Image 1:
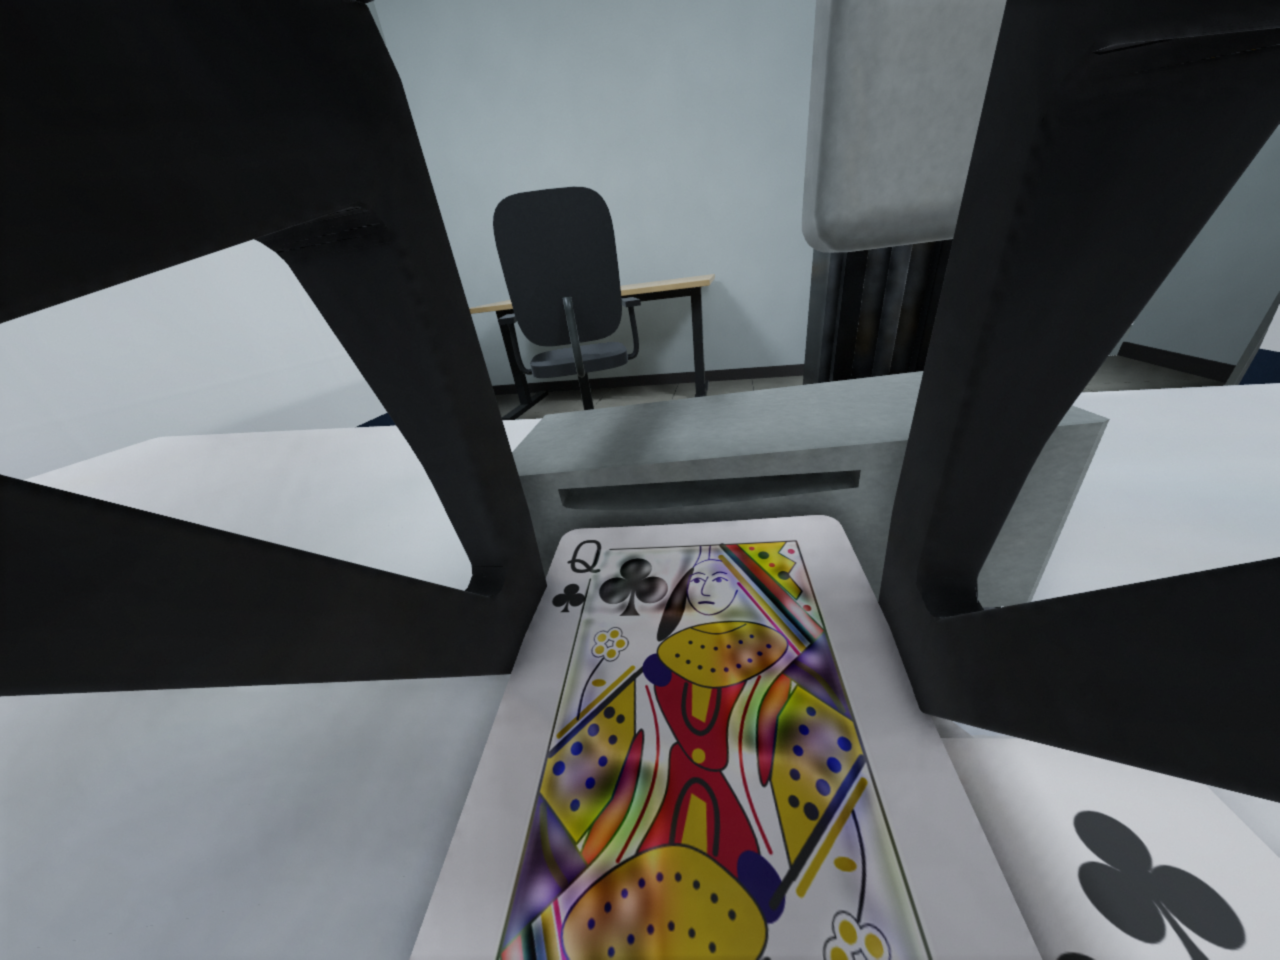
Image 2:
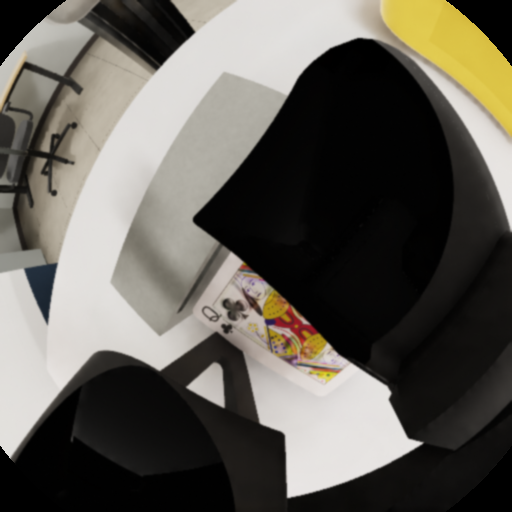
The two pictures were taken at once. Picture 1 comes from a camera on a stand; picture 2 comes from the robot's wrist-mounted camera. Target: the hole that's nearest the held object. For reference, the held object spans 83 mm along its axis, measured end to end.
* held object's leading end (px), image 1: (692, 523)
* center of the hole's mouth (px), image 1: (702, 493)
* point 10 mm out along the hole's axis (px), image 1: (705, 520)
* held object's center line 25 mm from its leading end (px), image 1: (695, 632)
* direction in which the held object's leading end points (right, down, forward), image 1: [0.09, -0.58, 0.81]
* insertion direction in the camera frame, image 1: [0.09, -0.48, 0.87]
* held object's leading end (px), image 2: (219, 269)
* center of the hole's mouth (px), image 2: (210, 261)
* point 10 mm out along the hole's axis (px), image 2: (229, 276)
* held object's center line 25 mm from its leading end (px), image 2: (266, 304)
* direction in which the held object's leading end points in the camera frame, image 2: [-0.80, -0.60, 0.01]
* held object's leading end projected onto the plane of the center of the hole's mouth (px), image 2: (213, 264)
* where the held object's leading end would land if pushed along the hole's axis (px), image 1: (692, 513)
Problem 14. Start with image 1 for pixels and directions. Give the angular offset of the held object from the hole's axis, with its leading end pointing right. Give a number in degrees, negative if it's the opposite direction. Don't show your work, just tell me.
1
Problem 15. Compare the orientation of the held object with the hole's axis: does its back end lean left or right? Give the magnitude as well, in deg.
1 deg left
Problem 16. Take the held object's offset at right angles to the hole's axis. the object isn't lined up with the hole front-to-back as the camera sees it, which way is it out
back, away from the camera
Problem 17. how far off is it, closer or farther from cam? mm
farther, 4.8 mm
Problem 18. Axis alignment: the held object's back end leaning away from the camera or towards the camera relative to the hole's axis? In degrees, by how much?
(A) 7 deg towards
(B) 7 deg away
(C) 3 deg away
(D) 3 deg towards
B
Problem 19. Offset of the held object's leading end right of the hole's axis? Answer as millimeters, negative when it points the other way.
-2.4
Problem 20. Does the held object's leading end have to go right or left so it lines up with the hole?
right
